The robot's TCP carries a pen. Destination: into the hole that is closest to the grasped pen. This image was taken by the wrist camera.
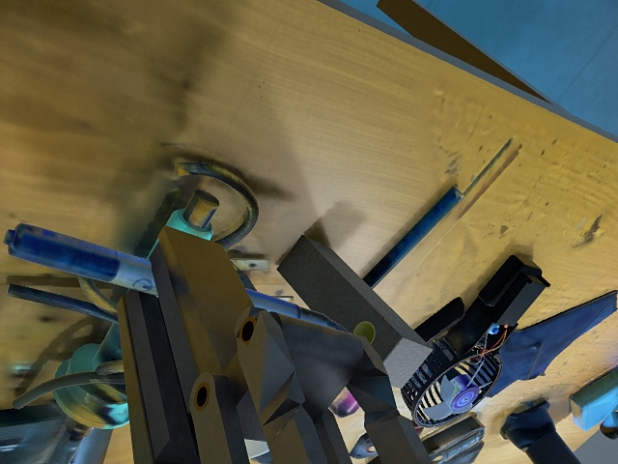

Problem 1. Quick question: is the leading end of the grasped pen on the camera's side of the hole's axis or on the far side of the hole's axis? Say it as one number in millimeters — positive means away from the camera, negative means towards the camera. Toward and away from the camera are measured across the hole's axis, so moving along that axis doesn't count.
-8.4
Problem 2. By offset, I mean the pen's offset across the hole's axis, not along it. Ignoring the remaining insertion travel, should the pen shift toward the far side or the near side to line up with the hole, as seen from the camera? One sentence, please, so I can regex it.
It should shift toward the far side.
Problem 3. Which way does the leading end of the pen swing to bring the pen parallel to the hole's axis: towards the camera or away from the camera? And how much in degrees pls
away, 11°
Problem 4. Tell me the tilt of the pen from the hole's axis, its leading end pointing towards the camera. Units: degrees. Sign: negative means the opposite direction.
11
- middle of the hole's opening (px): [363, 334]
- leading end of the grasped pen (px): [350, 334]
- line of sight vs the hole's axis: 36°
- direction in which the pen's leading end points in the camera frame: [0.77, 0.31, 0.56]
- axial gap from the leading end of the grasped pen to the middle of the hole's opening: 19.6 mm
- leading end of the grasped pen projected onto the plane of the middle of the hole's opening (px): [378, 344]
